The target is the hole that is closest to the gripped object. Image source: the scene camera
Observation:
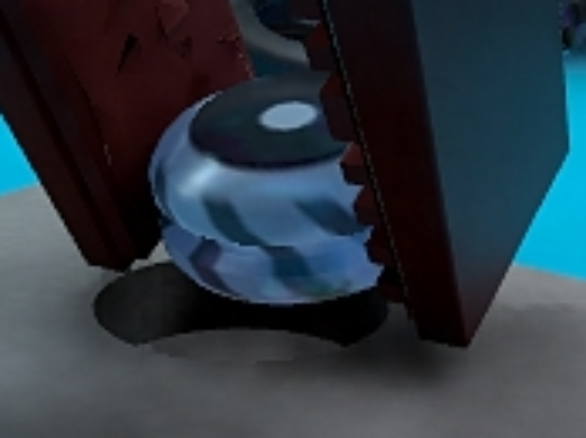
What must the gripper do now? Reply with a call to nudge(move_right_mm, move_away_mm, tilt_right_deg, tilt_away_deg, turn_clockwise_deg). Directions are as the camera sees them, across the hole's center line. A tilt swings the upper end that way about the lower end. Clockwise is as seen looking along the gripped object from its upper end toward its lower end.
nudge(-5.2, -1.6, 8, 13, 0)
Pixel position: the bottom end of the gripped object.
[306, 246]
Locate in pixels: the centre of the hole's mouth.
[242, 302]
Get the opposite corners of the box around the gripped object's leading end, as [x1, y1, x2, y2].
[185, 183, 428, 318]
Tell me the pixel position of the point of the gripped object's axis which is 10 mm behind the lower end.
[291, 137]
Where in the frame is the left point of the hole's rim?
[93, 301]
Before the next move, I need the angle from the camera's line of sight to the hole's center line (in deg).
68
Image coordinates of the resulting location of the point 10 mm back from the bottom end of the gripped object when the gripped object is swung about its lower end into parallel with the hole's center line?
[309, 126]
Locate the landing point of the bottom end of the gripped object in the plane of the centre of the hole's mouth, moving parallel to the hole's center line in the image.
[305, 296]
